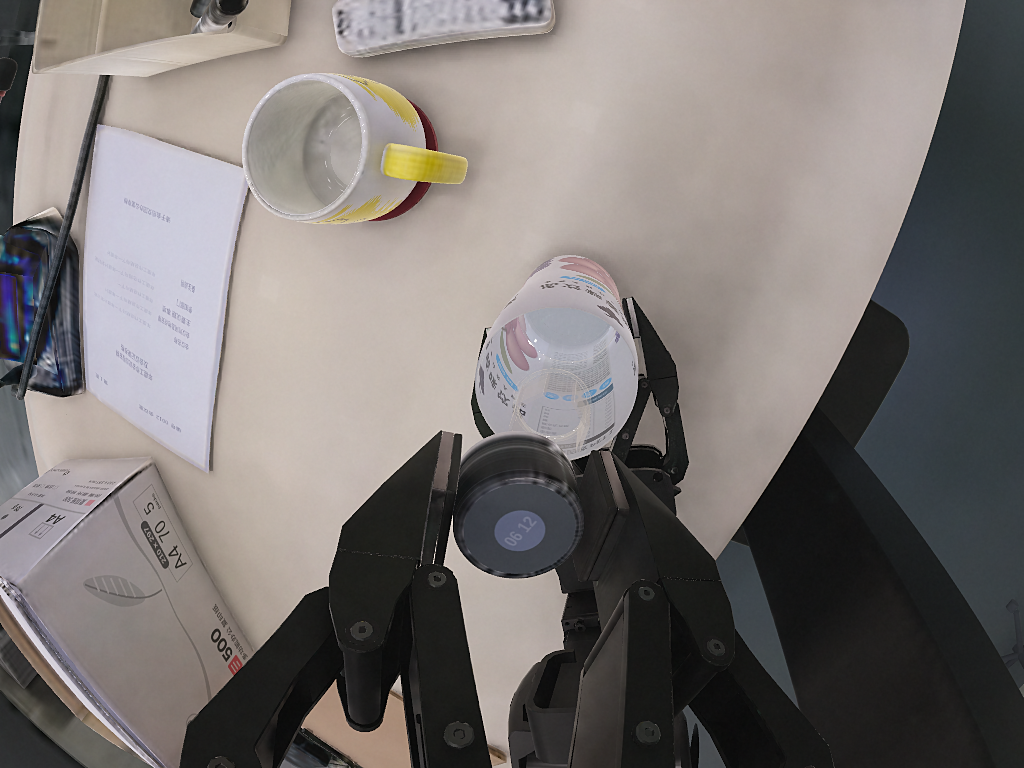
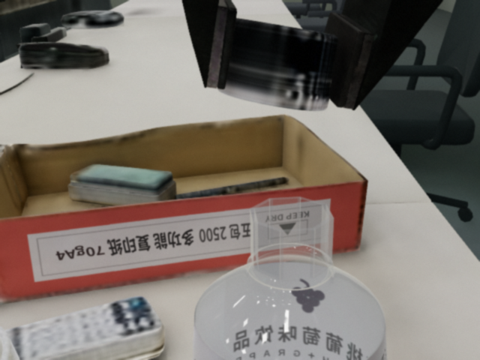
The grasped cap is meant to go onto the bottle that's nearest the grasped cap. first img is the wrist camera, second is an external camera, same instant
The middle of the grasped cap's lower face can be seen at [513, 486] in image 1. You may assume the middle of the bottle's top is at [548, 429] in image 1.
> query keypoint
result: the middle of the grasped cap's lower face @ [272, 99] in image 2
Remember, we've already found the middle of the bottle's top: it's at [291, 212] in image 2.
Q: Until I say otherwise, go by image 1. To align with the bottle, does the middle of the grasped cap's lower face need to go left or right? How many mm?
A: Right, 6 mm
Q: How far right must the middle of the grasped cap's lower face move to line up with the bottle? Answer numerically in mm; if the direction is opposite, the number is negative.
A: 6
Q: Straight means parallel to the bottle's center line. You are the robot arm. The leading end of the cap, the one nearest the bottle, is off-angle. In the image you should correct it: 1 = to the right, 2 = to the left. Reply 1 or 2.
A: 1
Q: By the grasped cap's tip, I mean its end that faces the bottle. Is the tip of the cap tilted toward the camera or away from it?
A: away
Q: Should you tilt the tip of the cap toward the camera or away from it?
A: toward
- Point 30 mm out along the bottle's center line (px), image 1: [538, 480]
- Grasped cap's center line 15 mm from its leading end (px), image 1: [518, 518]
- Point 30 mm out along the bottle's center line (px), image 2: [292, 119]
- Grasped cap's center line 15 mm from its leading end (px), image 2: [282, 45]
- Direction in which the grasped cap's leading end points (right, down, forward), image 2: [-0.17, 0.95, 0.26]
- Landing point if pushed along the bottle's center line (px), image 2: [272, 213]
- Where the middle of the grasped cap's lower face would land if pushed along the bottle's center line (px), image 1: [530, 423]
